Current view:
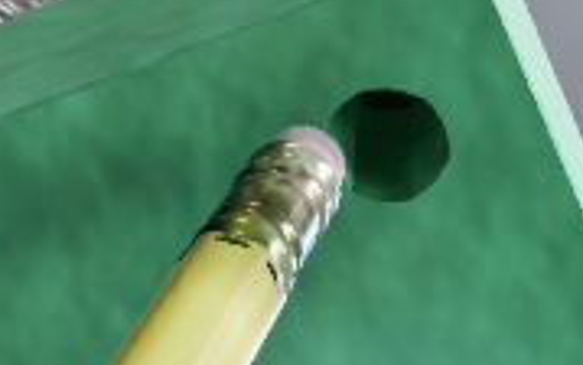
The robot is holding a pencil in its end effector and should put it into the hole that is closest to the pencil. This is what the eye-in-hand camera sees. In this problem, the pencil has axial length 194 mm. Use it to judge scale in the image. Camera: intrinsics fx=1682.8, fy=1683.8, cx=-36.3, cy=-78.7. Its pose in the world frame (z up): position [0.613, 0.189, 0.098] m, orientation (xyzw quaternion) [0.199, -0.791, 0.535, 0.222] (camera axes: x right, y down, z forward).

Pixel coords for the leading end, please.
(307, 158)

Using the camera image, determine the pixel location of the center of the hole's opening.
(385, 146)

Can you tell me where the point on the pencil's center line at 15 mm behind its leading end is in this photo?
(252, 247)

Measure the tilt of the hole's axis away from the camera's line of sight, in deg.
20

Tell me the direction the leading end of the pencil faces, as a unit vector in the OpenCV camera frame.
[0.44, -0.30, 0.85]

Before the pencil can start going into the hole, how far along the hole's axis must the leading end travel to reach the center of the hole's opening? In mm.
4 mm

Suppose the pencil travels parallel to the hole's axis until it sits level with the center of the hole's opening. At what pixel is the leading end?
(310, 139)

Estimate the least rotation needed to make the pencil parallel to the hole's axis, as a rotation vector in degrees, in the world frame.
[11, -2, 6]

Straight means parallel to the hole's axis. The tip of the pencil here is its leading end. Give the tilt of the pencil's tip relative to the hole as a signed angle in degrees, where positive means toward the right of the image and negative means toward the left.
+11°

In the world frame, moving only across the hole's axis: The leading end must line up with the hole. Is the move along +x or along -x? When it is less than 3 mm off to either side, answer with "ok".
-x

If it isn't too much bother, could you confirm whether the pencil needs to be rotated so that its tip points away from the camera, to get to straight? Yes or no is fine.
Yes

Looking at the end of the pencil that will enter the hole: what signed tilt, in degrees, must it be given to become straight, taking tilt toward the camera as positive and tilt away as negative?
-6°

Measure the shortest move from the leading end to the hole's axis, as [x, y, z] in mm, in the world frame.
[-4.6, 1.0, 3.4]

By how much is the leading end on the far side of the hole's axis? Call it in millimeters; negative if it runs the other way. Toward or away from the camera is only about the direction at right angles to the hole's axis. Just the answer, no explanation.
0

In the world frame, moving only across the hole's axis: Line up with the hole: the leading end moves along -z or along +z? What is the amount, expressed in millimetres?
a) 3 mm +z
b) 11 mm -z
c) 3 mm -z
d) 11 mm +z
a

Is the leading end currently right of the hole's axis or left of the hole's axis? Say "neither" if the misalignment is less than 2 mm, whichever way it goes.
Left

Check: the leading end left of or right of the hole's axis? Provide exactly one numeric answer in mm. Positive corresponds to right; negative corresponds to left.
-6
